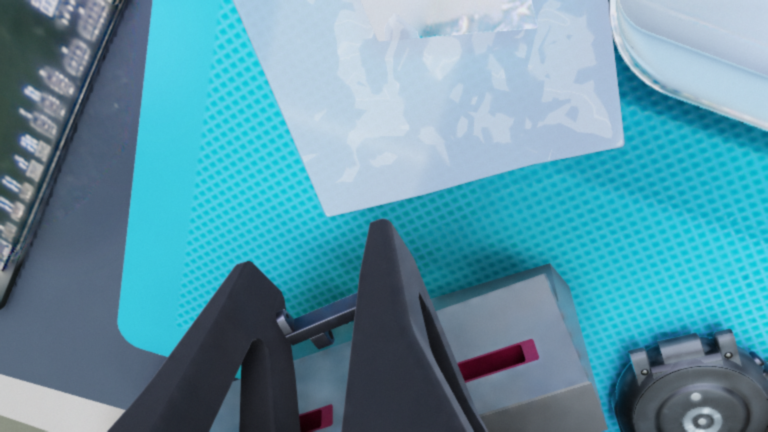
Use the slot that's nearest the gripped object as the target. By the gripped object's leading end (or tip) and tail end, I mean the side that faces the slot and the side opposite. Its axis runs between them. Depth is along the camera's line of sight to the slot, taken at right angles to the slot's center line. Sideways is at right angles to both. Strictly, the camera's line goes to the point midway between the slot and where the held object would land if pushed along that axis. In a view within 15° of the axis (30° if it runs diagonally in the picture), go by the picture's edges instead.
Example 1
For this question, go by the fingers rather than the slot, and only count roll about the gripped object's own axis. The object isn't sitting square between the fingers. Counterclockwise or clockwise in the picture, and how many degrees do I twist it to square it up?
Clockwise, 7°
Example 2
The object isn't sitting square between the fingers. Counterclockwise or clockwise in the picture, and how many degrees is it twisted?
Counterclockwise, 7°
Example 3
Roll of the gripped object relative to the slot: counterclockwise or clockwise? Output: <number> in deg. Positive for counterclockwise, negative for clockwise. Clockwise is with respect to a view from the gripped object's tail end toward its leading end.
3
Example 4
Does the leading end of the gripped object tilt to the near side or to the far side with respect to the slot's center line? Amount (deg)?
0 deg
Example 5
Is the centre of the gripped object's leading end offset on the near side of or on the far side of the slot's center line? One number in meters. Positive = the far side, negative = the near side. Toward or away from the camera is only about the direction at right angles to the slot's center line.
0.006
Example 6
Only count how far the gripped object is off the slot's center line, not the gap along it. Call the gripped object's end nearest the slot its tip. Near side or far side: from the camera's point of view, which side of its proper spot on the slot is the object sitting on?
Far side
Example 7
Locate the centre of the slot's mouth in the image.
[464, 371]
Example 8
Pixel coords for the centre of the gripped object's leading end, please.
[361, 329]
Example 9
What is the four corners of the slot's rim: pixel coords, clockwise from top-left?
[406, 381], [520, 344], [526, 361], [409, 398]
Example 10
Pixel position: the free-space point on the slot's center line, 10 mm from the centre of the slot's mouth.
[449, 345]
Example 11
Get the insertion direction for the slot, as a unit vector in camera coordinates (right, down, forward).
[0.40, 0.71, 0.58]
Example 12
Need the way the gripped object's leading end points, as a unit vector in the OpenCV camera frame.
[0.41, 0.71, 0.57]
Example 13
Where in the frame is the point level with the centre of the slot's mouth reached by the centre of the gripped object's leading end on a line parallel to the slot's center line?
[400, 386]
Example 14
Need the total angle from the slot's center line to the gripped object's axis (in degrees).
1 deg
